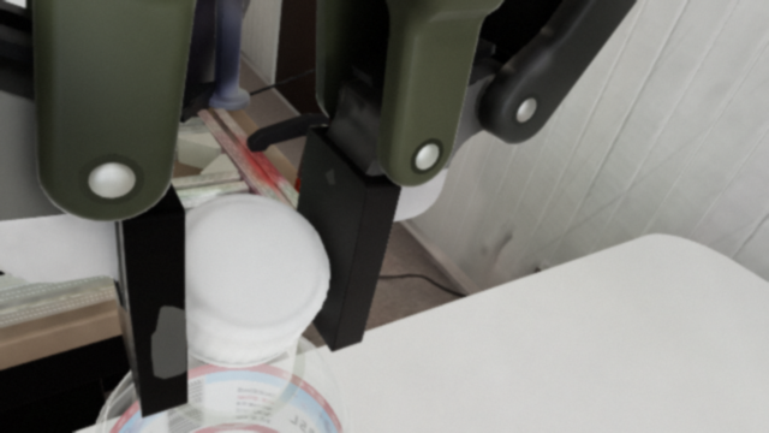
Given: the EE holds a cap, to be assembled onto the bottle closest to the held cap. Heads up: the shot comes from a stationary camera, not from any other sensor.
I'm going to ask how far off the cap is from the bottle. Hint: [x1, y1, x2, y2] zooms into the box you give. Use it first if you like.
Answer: [70, 123, 380, 433]
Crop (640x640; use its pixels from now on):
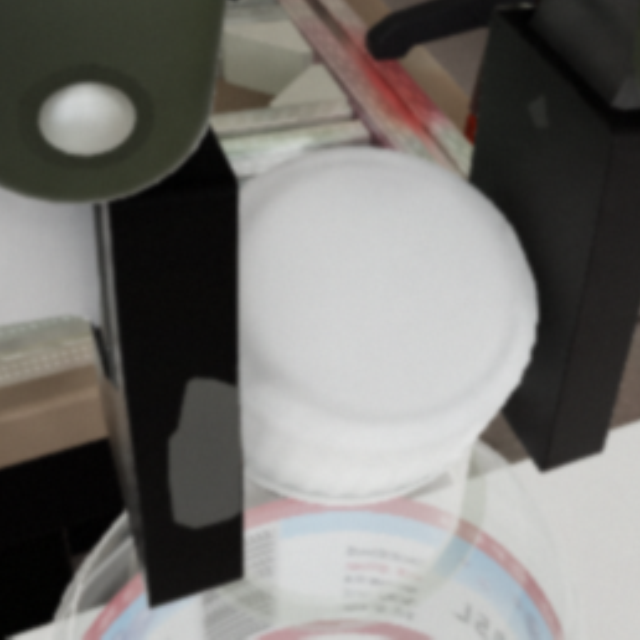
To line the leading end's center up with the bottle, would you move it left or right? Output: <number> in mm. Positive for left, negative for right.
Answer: -0.3
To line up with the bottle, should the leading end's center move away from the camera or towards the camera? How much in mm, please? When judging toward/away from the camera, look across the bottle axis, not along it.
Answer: away, 0.5 mm
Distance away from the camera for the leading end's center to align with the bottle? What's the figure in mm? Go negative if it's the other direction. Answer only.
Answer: 0.5
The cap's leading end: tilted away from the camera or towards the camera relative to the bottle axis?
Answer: away
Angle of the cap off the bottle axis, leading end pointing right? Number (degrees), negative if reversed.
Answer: -8
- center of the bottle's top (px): [344, 490]
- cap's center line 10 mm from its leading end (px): [369, 305]
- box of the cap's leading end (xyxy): [180, 217, 498, 505]
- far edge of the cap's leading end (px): [366, 218]
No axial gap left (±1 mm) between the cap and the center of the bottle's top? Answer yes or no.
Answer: no
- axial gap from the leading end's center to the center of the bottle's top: 20.7 mm
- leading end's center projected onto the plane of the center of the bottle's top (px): [340, 494]
